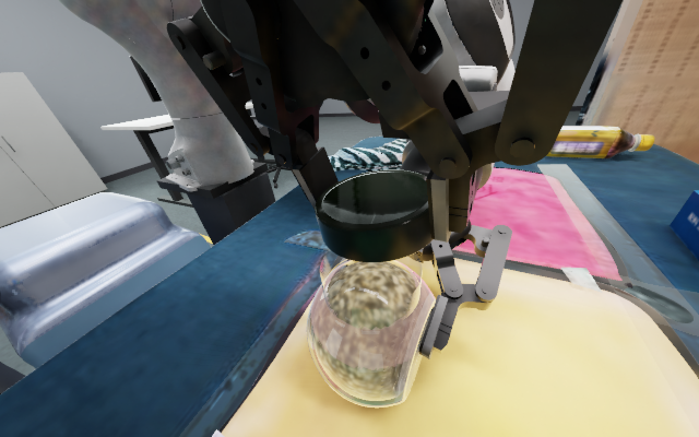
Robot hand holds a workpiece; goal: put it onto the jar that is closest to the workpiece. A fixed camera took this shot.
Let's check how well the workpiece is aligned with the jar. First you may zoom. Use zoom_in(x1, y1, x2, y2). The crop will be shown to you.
zoom_in(230, 130, 440, 340)
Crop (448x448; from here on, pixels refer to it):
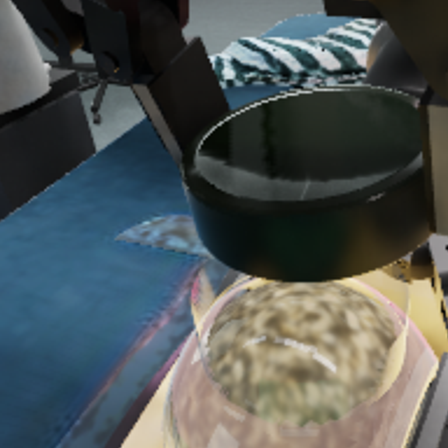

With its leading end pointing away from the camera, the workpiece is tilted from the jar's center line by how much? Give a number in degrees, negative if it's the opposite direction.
0

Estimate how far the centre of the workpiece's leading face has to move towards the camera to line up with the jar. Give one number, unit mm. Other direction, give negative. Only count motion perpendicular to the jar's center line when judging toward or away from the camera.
8.2

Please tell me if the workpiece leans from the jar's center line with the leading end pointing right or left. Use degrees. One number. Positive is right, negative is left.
6

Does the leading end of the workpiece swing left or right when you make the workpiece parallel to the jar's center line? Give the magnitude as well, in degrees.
Left, 6°

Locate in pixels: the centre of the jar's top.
(299, 313)

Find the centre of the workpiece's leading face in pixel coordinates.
(315, 196)

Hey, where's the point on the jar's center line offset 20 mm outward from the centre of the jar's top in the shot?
(296, 261)

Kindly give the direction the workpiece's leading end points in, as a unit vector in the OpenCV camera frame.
[0.19, 0.83, 0.53]

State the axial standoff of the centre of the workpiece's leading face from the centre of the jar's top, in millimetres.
35.1 mm

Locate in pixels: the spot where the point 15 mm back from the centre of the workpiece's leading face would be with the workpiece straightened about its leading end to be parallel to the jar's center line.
(314, 146)

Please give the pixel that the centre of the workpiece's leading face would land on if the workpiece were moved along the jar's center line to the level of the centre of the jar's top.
(317, 292)
